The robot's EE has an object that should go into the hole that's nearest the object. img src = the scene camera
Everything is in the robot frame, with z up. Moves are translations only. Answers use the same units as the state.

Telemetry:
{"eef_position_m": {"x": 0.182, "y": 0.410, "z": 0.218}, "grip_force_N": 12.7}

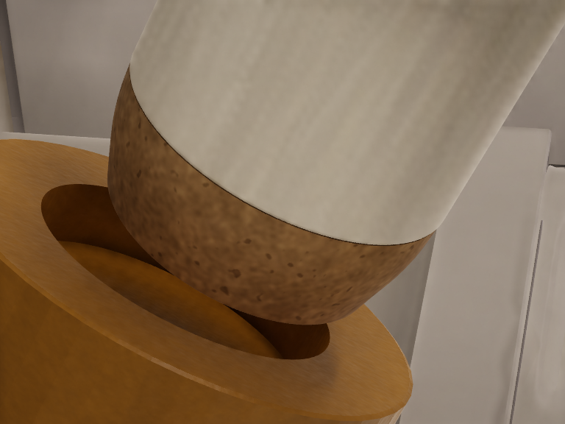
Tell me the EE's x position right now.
0.182 m
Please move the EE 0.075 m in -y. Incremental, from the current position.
{"x": 0.000, "y": -0.075, "z": 0.000}
